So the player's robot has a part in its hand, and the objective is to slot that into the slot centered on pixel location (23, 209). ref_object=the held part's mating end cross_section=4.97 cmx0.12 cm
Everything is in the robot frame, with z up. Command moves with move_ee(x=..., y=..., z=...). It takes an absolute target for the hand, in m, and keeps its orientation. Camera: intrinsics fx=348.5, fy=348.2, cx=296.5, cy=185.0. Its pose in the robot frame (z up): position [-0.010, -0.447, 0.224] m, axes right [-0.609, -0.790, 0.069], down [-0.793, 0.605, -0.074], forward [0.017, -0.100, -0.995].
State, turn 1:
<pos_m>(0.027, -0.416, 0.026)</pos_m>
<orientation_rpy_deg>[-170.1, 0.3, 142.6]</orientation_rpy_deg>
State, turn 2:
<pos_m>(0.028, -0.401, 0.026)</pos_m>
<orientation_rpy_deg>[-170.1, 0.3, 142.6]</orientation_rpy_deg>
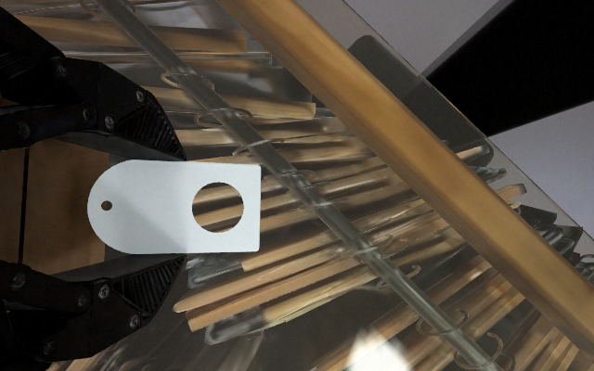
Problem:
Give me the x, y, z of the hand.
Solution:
(0.028, -0.401, 0.026)

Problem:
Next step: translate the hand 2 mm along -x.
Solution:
move_ee(x=0.026, y=-0.401, z=0.026)

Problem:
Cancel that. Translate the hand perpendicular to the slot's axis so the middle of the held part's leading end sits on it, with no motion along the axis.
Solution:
move_ee(x=0.026, y=-0.400, z=0.059)
